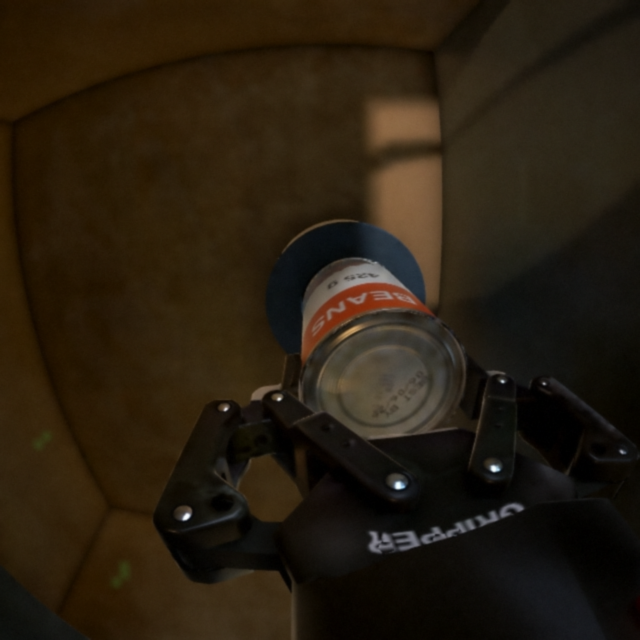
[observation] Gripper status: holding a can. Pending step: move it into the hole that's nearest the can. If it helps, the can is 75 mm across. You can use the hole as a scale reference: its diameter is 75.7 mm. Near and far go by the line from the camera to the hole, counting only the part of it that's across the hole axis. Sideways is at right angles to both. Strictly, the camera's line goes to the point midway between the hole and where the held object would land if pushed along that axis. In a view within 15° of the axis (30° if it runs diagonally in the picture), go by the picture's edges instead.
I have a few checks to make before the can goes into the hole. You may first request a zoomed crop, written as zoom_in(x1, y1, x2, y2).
zoom_in(220, 220, 460, 460)
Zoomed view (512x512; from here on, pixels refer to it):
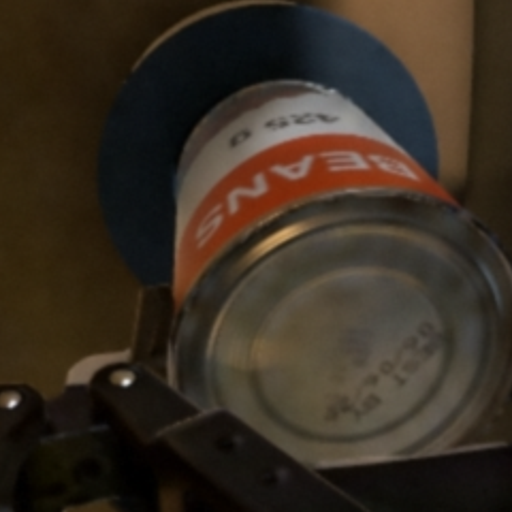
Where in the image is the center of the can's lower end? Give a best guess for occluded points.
[286, 188]
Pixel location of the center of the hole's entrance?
[272, 180]
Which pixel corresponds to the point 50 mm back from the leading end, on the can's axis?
[309, 246]
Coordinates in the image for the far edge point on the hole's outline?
[307, 263]
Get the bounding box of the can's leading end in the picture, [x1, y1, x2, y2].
[176, 80, 392, 286]
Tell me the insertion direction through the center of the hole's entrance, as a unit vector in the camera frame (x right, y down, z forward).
[-0.03, -0.33, 0.95]
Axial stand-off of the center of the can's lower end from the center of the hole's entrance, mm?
Can't tell exactly at this size: roughly 7 to 35 mm. A closer look would help.
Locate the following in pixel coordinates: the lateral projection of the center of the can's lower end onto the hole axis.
[281, 202]
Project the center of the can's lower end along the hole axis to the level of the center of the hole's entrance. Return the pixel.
[276, 167]
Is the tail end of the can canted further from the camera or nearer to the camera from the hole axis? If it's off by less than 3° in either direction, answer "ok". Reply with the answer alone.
ok
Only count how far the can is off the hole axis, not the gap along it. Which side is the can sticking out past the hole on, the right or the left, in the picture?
right
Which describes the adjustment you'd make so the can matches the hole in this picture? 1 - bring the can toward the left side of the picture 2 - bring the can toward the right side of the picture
1
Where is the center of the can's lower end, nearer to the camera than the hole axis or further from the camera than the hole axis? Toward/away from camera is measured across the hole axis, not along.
nearer
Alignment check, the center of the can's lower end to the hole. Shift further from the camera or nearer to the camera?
further
